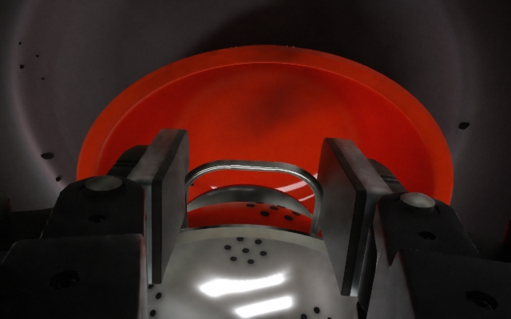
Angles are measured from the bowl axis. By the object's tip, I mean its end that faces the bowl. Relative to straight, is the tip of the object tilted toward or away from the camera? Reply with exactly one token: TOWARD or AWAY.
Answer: AWAY
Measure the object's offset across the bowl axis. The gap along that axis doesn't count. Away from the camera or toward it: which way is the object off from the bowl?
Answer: toward
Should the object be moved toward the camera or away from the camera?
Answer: away from the camera
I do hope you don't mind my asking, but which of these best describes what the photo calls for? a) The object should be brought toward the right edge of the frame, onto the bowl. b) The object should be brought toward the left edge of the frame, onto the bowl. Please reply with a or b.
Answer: a
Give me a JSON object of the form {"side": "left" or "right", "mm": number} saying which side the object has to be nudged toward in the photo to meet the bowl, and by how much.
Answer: {"side": "right", "mm": 7}
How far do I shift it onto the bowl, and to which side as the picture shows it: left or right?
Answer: 7 mm to the right
